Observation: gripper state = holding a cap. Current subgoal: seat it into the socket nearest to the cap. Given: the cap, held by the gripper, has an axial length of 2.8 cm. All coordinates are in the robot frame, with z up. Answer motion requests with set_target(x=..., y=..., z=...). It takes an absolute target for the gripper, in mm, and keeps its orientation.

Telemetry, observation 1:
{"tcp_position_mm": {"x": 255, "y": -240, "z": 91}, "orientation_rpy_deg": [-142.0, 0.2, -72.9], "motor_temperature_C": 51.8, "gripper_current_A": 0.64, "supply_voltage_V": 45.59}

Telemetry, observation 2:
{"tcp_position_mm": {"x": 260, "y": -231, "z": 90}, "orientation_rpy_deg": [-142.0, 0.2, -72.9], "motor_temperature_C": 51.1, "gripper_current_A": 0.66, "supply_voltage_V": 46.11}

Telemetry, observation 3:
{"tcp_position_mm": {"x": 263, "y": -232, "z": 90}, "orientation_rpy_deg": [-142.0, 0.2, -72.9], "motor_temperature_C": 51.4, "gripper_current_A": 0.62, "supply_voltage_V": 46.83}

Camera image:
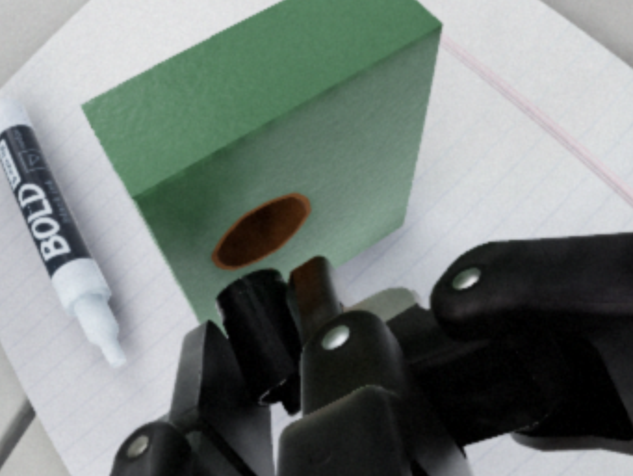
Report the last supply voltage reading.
46.83 V
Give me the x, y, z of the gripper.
{"x": 263, "y": -232, "z": 90}
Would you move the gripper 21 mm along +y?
set_target(x=263, y=-211, z=90)
